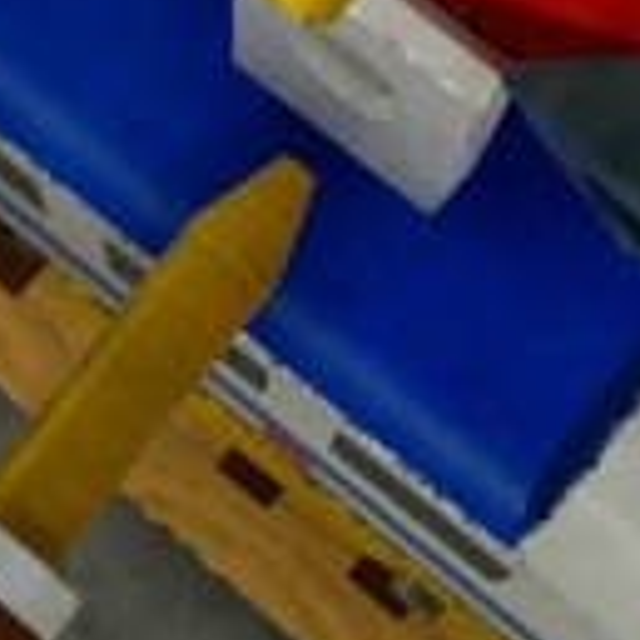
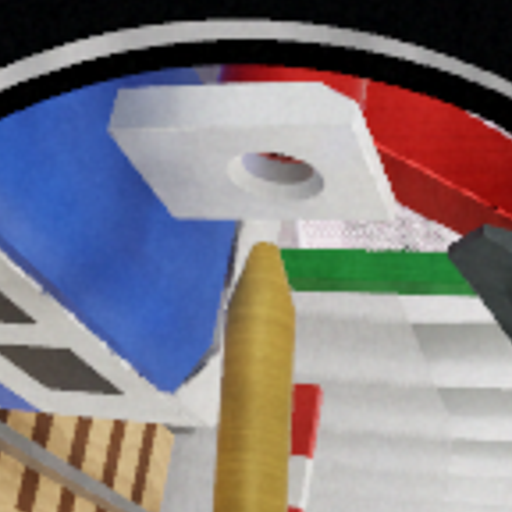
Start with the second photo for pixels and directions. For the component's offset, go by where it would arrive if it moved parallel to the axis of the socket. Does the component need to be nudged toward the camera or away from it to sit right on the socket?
Toward it
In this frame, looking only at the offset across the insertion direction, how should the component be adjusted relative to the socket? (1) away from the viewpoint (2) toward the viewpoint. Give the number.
2
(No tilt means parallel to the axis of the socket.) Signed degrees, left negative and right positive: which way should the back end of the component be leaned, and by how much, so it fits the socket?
-8°
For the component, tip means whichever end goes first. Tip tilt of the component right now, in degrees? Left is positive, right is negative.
+8°
